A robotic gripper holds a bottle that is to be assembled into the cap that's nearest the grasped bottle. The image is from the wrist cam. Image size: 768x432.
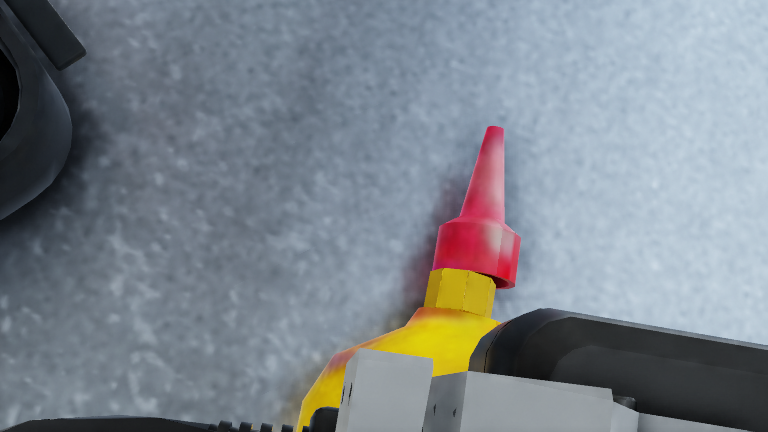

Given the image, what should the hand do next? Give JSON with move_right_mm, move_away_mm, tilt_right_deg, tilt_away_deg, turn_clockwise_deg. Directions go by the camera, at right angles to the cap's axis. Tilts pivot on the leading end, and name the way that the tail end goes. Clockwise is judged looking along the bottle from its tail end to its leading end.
{"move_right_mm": 2.4, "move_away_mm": 6.0, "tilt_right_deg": 0, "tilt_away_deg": 4, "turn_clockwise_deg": 0}
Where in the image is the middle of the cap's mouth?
[473, 278]
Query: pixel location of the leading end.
[463, 278]
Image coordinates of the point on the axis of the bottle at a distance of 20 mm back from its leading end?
[448, 364]
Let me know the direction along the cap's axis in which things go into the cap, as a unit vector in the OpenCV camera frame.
[0.19, -0.95, 0.25]
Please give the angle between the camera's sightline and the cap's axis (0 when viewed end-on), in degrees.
79 degrees
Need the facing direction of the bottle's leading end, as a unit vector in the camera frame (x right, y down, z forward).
[0.19, -0.93, 0.31]
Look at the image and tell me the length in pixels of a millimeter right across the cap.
4.3
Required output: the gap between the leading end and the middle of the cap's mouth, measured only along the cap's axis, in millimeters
1.6 mm
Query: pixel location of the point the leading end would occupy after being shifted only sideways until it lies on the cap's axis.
[472, 285]
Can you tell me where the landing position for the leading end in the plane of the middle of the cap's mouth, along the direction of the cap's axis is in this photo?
[464, 271]
